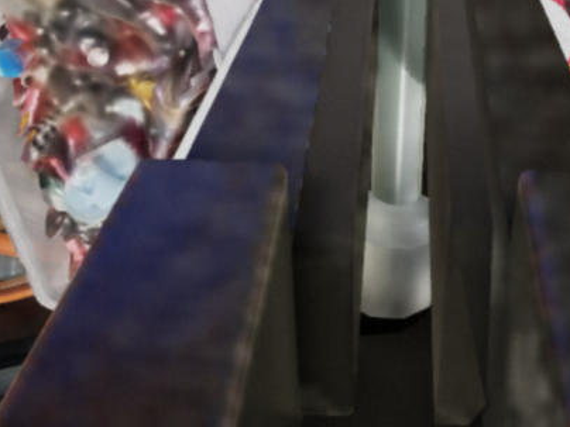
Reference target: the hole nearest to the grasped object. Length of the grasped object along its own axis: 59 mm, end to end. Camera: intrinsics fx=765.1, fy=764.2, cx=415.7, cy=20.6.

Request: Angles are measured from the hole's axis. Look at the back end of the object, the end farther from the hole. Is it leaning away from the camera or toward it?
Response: Away
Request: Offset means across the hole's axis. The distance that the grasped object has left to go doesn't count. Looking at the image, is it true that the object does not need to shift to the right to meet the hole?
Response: Yes
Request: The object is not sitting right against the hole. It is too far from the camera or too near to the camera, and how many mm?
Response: Too near to the camera, by 7.0 mm.
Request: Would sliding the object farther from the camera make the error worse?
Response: No
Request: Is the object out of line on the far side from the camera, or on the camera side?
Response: On the camera side, 7.0 mm.
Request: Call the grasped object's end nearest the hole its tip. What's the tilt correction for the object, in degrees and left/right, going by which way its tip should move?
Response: 9° right
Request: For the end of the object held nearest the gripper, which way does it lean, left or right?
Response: right
